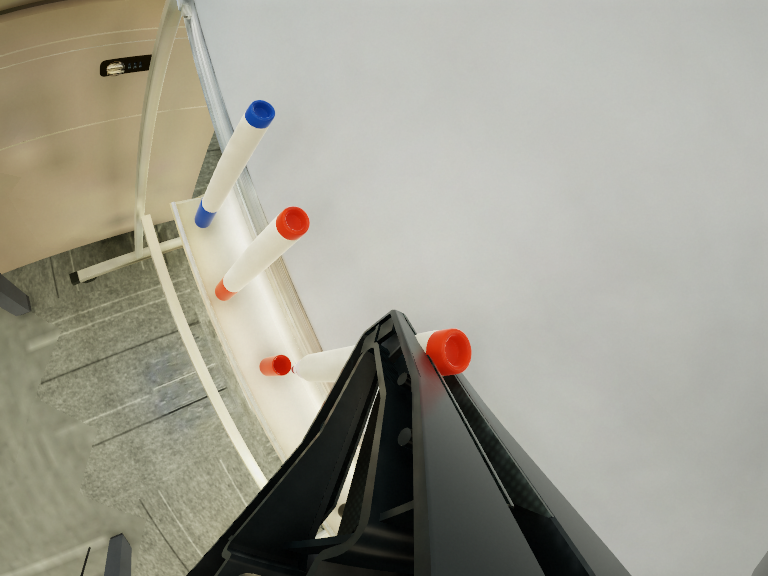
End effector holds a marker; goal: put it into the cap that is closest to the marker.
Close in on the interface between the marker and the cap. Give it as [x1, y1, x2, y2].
[230, 340, 340, 450]
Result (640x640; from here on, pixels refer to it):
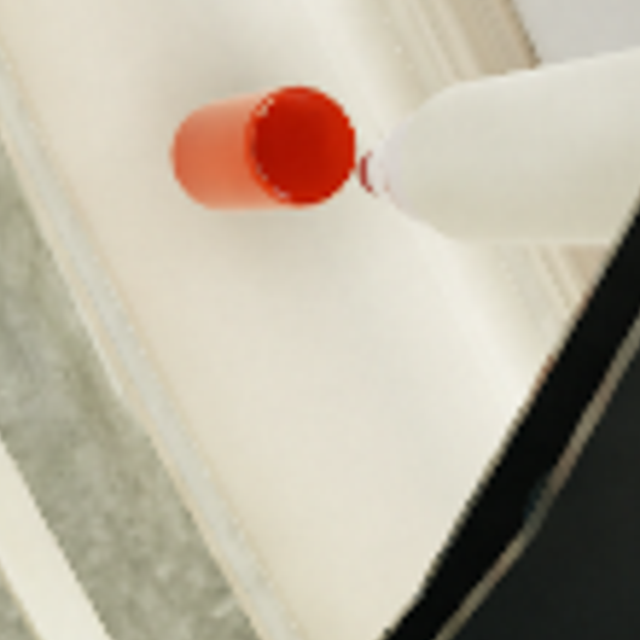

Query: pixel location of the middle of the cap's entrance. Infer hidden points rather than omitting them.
(302, 146)

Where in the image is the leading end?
(366, 173)

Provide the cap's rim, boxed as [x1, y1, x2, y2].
[253, 94, 350, 198]

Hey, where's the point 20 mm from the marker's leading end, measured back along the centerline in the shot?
(472, 164)

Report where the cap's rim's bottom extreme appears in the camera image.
(308, 198)

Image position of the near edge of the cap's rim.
(253, 150)

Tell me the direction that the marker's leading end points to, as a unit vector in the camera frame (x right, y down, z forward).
[-0.58, 0.23, 0.78]

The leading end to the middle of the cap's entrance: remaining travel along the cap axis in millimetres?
22.6 mm

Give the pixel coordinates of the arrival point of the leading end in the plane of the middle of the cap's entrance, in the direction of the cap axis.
(267, 181)

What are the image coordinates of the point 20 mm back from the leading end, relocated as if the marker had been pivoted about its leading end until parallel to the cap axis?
(478, 163)

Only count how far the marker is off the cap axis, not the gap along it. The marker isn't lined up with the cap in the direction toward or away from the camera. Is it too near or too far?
Too near

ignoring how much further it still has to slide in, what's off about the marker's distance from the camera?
it's too close

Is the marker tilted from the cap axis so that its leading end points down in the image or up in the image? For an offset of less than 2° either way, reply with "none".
none

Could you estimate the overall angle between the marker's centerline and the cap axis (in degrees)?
1.2
